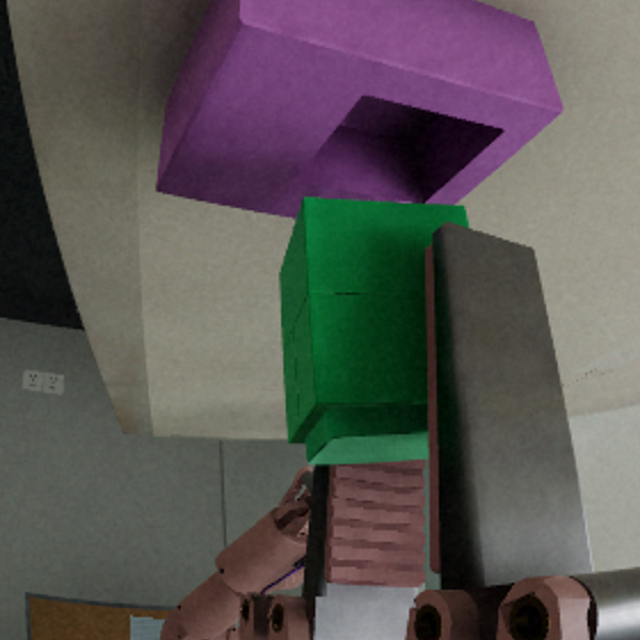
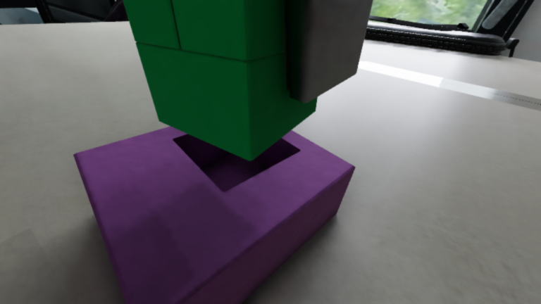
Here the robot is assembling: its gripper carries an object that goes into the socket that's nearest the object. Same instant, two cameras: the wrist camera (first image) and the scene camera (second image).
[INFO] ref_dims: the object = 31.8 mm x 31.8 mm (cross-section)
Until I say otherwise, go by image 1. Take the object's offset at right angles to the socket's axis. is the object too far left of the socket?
yes

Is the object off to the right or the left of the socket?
It's off to the left.

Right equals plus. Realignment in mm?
8.4 mm

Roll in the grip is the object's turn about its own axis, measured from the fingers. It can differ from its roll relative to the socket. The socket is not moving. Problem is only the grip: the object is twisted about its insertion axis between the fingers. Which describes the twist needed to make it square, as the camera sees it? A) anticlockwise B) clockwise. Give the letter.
B

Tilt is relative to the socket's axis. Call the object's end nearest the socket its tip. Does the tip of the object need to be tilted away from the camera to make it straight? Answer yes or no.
no

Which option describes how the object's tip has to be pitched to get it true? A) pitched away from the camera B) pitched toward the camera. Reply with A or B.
B

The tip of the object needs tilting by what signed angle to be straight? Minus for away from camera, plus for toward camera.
+4.2°

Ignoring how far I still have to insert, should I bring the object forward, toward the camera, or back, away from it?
I should bring it forward.

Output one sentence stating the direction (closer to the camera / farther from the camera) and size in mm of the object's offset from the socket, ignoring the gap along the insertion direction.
The object is 5.1 mm farther from the camera.

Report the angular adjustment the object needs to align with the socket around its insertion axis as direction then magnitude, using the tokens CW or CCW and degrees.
CW 12.8

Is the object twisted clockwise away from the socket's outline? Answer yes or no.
No

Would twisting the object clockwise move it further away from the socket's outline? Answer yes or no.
No
